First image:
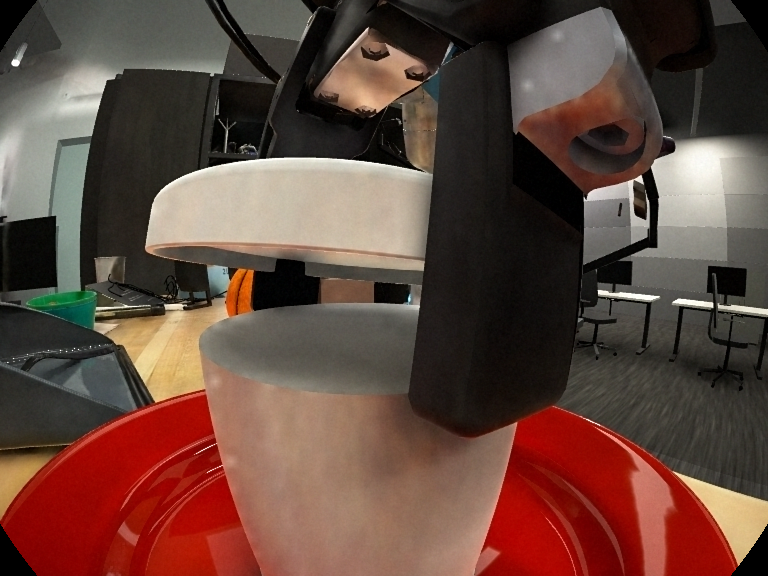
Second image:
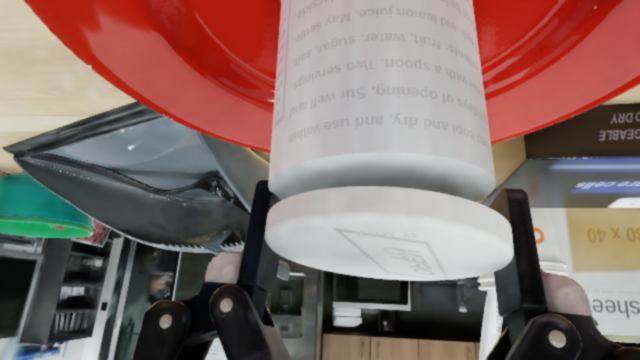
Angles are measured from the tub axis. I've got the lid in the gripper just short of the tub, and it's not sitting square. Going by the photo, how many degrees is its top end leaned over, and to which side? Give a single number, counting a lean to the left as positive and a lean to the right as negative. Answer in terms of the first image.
-5°

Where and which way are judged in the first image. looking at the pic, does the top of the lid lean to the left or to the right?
right

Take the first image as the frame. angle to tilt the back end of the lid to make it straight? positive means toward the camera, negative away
+6°

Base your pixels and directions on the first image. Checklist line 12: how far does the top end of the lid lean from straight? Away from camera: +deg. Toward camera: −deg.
6°

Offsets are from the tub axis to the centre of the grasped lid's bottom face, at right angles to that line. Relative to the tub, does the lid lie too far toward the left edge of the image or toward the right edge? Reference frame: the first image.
It lies too far toward the left edge.

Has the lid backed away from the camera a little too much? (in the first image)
No

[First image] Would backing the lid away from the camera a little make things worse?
No
